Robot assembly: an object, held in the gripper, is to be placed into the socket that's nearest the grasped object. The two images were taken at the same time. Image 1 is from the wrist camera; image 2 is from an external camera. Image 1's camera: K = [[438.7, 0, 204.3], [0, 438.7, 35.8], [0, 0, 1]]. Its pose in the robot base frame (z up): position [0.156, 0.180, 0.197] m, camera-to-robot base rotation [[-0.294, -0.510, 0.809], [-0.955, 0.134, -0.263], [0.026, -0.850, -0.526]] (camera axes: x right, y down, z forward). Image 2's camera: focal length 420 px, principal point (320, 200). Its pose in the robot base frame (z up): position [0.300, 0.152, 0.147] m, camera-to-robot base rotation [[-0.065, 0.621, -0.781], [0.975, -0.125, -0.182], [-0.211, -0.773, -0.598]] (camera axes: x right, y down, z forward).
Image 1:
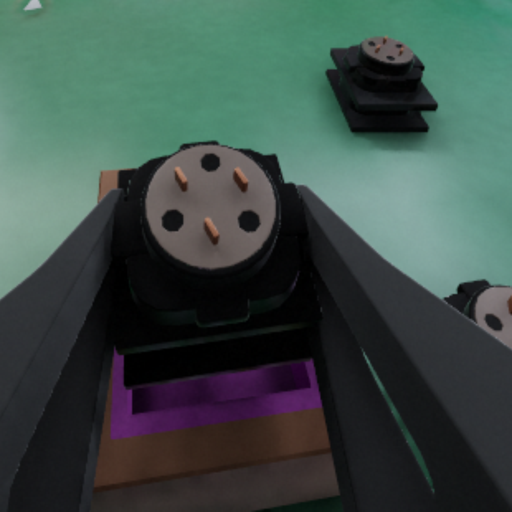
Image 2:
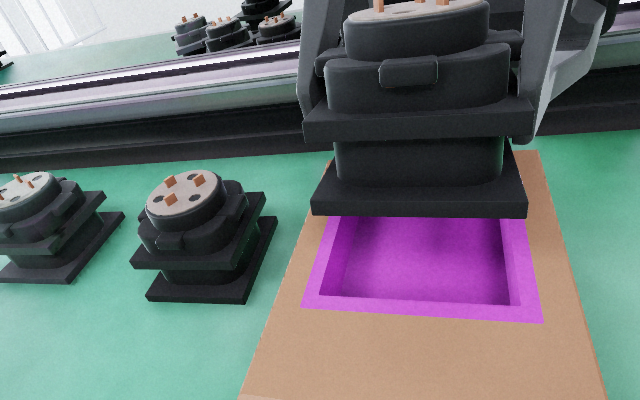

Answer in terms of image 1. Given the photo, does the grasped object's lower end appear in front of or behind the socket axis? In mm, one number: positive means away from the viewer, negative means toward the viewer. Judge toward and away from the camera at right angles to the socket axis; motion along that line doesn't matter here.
-1.8
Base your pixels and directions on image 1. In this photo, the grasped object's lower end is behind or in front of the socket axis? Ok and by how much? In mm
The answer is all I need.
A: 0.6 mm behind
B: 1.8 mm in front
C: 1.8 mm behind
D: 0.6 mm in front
B
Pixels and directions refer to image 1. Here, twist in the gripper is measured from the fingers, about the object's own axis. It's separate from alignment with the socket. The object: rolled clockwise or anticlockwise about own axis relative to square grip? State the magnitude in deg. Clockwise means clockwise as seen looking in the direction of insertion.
6.4° anticlockwise
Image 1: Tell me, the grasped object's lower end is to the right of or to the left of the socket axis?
left
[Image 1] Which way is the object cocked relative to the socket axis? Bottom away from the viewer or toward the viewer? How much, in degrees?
10.4° away
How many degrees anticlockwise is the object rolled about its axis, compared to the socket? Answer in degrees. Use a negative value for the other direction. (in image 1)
0.3
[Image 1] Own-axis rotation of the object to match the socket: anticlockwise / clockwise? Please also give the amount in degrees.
0.3° clockwise
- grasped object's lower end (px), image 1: (207, 268)
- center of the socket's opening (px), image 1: (208, 298)
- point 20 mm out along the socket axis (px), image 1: (210, 256)
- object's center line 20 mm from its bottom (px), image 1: (208, 234)
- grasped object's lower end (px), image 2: (418, 169)
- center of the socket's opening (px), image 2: (418, 228)
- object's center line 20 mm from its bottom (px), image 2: (415, 85)
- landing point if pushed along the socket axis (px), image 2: (423, 223)
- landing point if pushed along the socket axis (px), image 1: (205, 305)
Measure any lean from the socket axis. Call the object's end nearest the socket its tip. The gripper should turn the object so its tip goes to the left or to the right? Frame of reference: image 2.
So the tip goes to the right.
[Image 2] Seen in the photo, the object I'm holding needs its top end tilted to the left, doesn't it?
Yes
